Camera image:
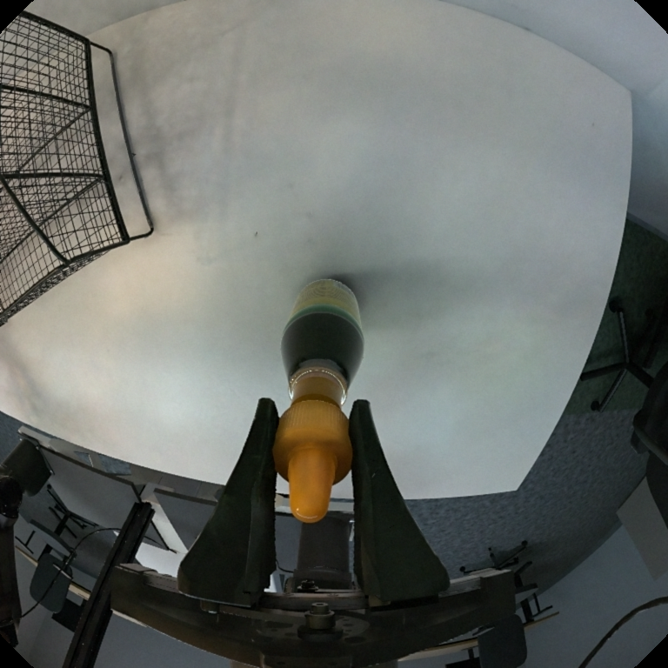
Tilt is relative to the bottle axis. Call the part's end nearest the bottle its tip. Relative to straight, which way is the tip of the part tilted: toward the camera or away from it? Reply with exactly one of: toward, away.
away

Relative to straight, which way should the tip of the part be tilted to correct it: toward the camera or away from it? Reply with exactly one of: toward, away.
toward

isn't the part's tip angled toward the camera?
no

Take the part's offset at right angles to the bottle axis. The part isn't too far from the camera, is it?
No, it isn't.
